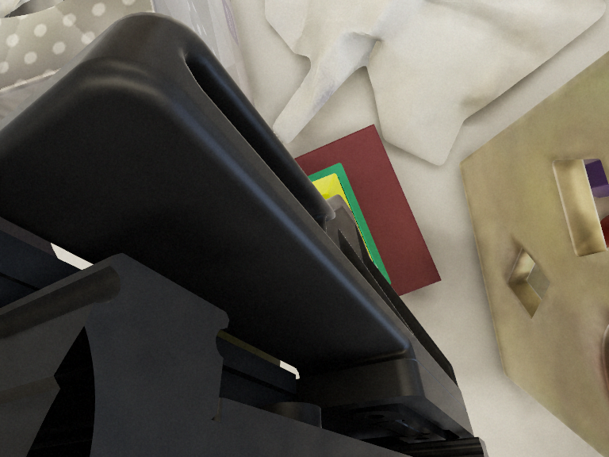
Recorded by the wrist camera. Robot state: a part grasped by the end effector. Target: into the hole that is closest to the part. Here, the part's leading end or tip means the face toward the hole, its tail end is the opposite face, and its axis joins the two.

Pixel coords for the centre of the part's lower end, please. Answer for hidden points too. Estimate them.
(331, 236)
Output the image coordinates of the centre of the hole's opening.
(334, 234)
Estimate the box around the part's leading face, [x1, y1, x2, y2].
[280, 172, 379, 290]
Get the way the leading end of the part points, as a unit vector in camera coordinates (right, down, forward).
[0.18, -0.41, 0.90]
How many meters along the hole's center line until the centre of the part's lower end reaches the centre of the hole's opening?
Can't tell exactly from nearly end-on: probably 0.0140 to 0.0340 m. A look from the side would settle it.
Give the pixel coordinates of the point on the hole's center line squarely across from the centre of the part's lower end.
(332, 233)
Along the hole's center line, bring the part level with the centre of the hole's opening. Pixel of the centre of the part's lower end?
(333, 237)
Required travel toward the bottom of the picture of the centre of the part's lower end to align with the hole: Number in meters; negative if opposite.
-0.0015
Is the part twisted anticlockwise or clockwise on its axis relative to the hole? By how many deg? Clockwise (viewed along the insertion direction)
2° clockwise
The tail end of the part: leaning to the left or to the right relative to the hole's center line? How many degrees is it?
Unclear from this view: somewhere between 20° left and 24° right. A closer look or another angle would help.
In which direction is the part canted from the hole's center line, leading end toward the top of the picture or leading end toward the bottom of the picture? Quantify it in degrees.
Unclear from this view: probably between 35° up and 10° down. I'd look again from closer, or from another side.
